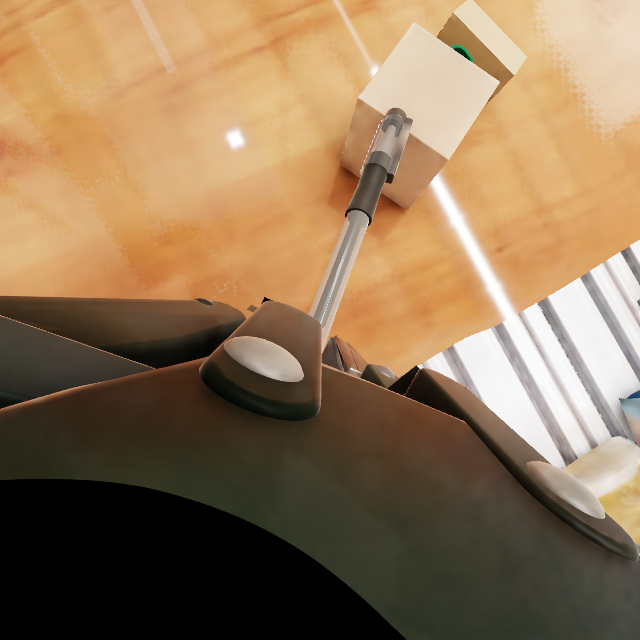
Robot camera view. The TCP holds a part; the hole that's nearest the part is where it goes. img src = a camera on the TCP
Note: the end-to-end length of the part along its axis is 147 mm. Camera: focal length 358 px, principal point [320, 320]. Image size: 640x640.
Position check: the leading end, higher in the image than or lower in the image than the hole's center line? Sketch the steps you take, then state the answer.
Leading end at [398, 118], hole at [457, 61]
Gap along the axis ≈ 104.6 mm
Pushed straight in, it lands at [465, 48]
Its miss has a component of 14.0 px toward the top of the picture
Scale that way ≈ 1.91 px/mm
Offset = 14.0 / 1.91 = 7.3 mm
Answer: higher

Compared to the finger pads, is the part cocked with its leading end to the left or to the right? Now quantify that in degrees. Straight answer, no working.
0°

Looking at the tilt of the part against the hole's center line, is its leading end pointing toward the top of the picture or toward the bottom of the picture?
up

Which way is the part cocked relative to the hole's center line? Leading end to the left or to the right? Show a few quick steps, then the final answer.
Leading end at [398, 118]
50 mm back along its center line: [371, 191]
If it were straight, that would be at [349, 169]
The difference has a component of 22.7 px to the right
At about 2.21 px/mm, that's 22.7 / 2.21 = 10.3 mm
Its rear end leans asin(10.3 / 50) = 12° that way, so its leading end points to the left
Answer: left
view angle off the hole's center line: 22°
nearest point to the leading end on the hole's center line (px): [390, 132]
